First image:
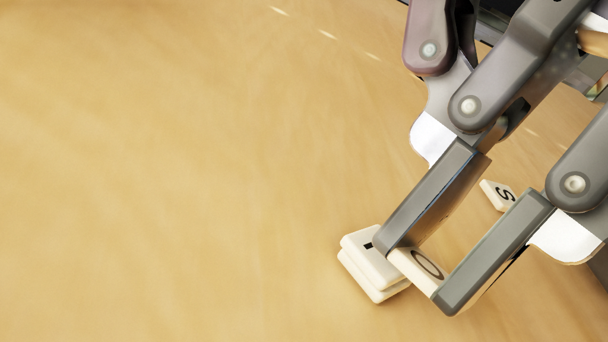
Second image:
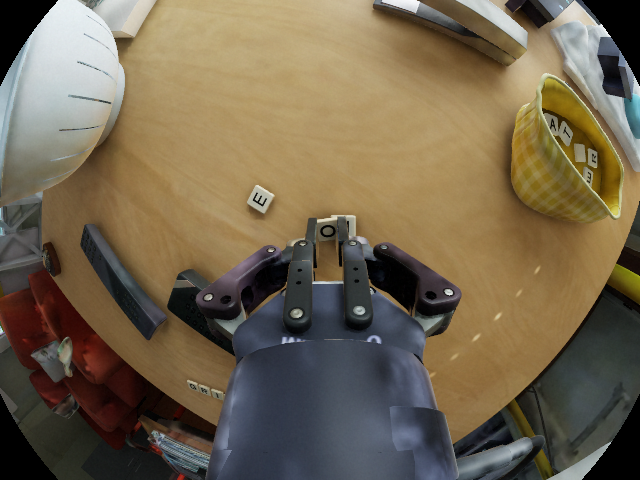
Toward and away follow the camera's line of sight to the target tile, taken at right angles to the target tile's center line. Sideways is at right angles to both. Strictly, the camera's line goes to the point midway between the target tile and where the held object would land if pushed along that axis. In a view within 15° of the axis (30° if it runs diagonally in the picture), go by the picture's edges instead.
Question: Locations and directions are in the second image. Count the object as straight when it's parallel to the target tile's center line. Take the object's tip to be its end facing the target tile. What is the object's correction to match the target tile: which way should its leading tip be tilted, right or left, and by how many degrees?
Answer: Right, 4.7 degrees
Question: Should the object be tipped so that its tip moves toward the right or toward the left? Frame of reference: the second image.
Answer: Its tip should move toward the right.
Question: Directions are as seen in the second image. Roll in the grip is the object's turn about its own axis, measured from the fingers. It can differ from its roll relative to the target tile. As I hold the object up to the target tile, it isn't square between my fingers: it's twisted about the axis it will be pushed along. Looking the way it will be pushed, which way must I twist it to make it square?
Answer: Clockwise
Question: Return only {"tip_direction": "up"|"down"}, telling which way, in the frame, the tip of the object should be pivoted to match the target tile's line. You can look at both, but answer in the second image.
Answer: {"tip_direction": "down"}
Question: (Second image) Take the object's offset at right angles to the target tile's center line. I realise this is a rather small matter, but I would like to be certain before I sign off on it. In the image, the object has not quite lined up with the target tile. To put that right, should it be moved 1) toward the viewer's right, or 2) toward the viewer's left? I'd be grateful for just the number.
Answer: 1
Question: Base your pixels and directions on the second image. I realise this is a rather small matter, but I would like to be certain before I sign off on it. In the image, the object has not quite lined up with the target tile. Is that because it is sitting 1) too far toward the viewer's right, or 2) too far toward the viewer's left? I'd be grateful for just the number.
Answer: 2
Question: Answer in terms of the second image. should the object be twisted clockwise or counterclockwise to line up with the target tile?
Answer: clockwise
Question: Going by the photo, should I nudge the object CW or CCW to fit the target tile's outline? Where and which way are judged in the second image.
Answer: Nudge it 7.1° CW.
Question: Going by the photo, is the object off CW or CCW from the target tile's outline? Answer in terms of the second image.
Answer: It's off 7.1° CCW.
